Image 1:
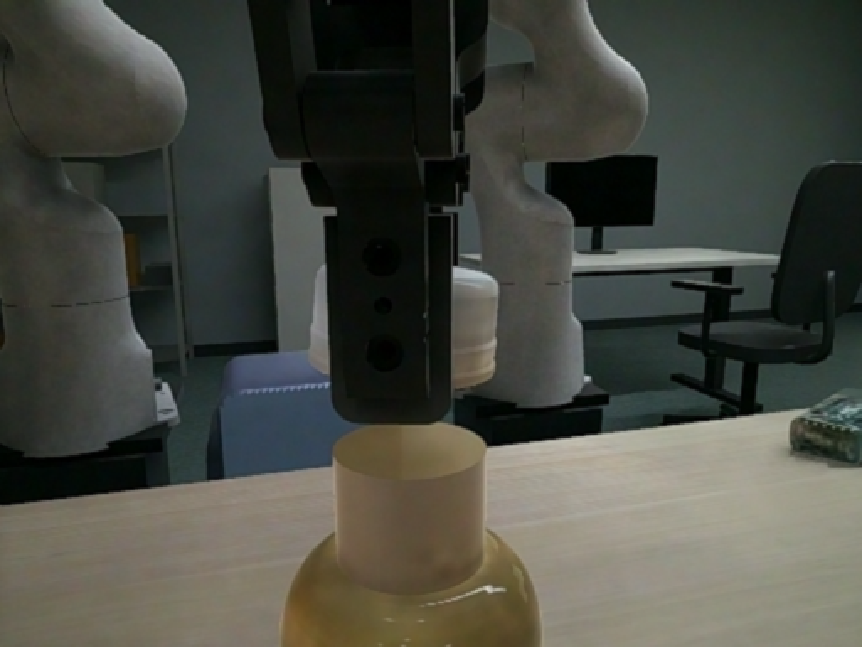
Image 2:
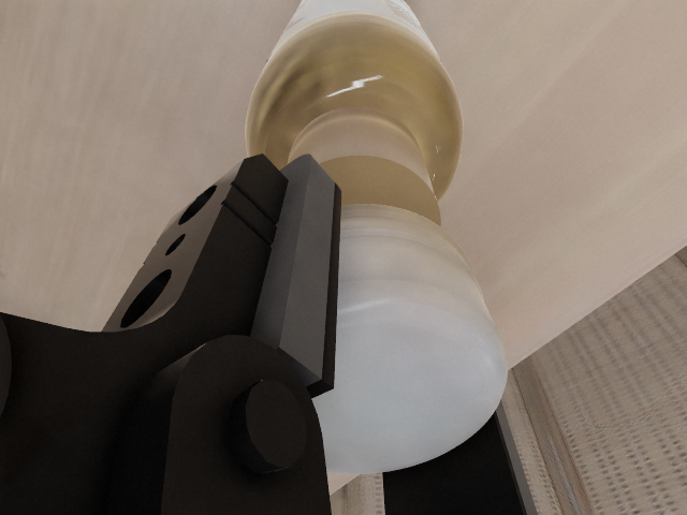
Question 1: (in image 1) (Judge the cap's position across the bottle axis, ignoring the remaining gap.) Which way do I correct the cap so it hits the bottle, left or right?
right
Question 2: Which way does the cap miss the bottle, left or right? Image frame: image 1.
left
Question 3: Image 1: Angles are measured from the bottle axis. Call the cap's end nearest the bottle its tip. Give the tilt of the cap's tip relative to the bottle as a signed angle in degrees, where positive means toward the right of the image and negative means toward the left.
-5°
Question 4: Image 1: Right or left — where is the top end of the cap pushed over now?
It is pushed over to the right.
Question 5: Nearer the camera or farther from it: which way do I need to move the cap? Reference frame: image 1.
Farther from it.
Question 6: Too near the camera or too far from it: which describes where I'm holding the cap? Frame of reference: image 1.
Too near the camera.
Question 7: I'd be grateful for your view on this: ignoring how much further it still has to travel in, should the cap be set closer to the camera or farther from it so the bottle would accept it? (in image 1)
farther
